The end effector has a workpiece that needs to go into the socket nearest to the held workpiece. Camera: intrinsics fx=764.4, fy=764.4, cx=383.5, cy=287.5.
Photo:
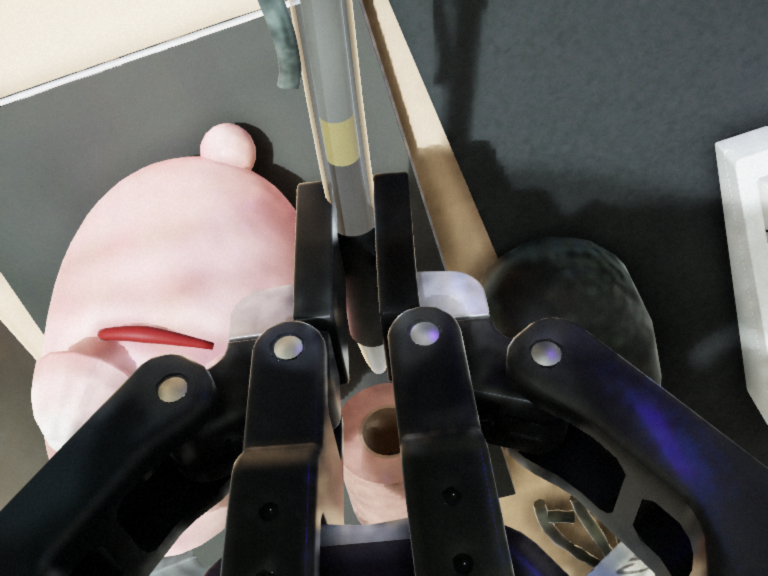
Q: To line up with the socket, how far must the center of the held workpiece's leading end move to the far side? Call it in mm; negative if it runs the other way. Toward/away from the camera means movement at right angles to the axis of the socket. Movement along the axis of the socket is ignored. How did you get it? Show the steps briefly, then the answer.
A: Leading end at (378, 368), socket at (388, 431)
Gap along the axis ≈ 30.8 mm
Pushed straight in, it lands at (390, 426)
Its miss has a component of 4.7 px to the far side
Scale that way ≈ 3.06 px/mm
Offset = 4.7 / 3.06 = 1.5 mm
Answer: -1.5
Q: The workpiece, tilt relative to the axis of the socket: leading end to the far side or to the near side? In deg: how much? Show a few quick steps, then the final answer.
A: If it were straight, the workpiece would be seen about 34° from end-on
It's seen about 34° from end-on
Its back end leans 34 - 34 = 0°
Answer: 0°
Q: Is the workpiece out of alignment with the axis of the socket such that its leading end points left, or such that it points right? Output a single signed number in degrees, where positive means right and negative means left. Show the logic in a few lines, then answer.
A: Leading end at (378, 368)
50 mm back along its center line: (359, 236)
If it were straight, that would be at (353, 237)
The difference has a component of 5.5 px right
At about 4.77 px/mm, that's 5.5 / 4.77 = 1.2 mm
Its back end leans asin(1.2 / 50) = 1° that way, so its leading end points left
Answer: -1
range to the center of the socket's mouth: 22.5 cm
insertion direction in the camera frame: [0.10, 0.63, 0.77]
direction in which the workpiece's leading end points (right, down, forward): [0.08, 0.63, 0.77]
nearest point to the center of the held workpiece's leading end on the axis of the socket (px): (377, 373)
